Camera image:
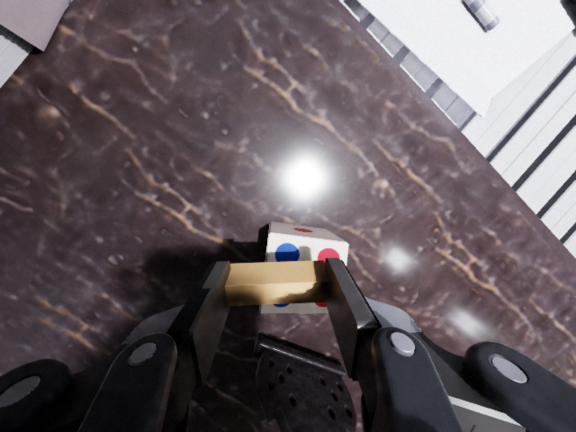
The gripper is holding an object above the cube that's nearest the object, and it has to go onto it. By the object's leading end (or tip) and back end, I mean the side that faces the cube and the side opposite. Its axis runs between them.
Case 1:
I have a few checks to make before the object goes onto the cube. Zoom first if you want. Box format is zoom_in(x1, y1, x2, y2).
zoom_in(140, 110, 380, 350)
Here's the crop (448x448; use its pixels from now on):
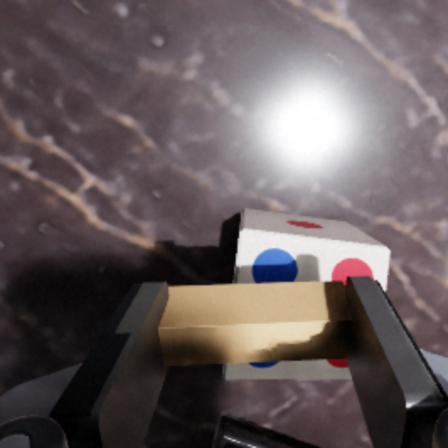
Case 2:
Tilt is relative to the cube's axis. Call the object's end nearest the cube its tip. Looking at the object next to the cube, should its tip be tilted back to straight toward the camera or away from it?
Its tip should be tilted back away from the camera.
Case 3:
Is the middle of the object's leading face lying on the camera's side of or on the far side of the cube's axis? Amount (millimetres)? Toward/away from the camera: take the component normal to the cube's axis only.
18.9 mm to the camera's side
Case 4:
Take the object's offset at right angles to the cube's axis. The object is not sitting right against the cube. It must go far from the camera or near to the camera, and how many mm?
Far from the camera, by 18.9 mm.
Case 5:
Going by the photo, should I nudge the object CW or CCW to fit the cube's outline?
Nudge it 5° CW.
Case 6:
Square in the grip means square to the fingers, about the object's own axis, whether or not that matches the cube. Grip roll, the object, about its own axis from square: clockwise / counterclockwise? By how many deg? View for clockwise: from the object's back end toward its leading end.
1° clockwise
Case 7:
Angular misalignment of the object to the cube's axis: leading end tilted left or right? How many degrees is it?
4° right
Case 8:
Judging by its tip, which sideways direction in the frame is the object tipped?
Right
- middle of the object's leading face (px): (256, 301)
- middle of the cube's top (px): (307, 311)
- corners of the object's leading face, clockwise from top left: (165, 286), (341, 280), (337, 315), (170, 322)
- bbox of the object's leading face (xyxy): [165, 280, 341, 322]
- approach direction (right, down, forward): [-0.08, -0.10, 0.99]
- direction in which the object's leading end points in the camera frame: [-0.08, -0.41, 0.91]
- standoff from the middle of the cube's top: 25.7 mm
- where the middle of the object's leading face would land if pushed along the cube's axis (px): (254, 272)
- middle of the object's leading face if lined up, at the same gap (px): (323, 349)
